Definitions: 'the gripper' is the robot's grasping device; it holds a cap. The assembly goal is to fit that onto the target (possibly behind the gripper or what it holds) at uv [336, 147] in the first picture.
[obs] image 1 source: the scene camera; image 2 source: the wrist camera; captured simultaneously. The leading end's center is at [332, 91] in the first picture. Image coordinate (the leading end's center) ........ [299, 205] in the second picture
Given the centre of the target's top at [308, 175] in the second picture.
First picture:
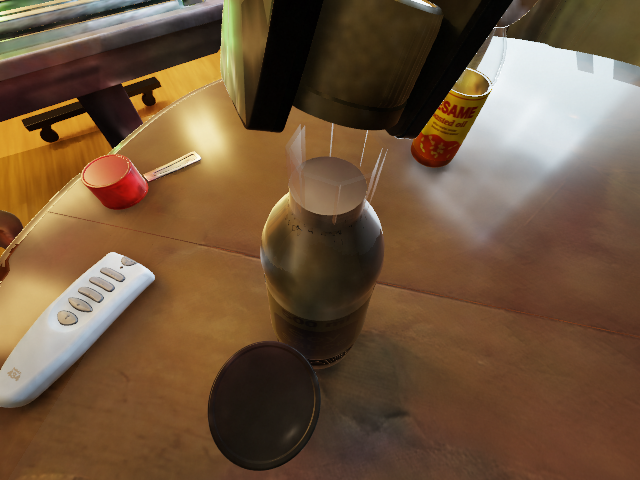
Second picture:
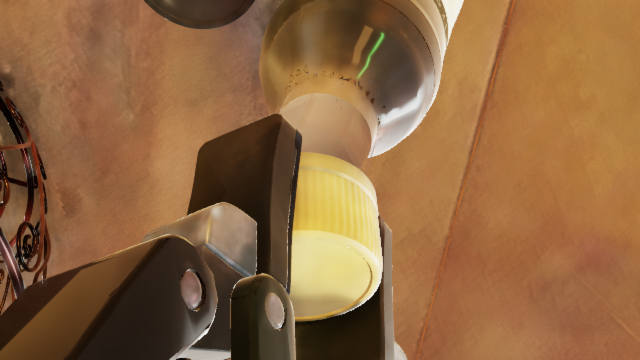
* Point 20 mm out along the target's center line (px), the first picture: [344, 72]
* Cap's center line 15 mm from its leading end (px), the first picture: [356, 11]
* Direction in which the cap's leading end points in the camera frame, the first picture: [-0.28, 0.65, 0.70]
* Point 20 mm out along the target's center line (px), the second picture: [289, 227]
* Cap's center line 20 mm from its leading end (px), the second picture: [300, 281]
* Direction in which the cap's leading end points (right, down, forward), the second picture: [-0.03, -0.73, 0.68]
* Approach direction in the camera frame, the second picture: [0.19, -0.55, 0.81]
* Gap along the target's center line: 15.0 mm
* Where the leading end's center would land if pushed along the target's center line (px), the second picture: [312, 168]
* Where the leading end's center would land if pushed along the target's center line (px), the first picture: [328, 143]

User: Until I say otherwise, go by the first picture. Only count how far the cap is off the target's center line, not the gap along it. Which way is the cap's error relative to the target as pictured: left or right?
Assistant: Left

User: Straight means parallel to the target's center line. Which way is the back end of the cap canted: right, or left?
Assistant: It's canted right.

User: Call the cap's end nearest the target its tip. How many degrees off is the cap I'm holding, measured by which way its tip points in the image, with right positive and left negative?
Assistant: -13.2°

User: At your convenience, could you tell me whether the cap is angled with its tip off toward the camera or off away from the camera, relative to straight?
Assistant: Toward

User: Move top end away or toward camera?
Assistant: toward

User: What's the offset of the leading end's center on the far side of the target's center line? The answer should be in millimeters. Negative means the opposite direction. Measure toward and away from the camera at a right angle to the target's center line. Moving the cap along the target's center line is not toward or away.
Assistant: 1.1

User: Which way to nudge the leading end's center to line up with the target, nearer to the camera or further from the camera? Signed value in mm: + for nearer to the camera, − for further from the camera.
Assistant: 1.1

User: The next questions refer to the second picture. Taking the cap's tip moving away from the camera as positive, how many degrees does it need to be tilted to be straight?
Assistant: 9.0°

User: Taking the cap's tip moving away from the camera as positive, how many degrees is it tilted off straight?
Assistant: -9.0°

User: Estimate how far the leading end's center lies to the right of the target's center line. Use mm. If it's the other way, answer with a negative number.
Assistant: 0.3
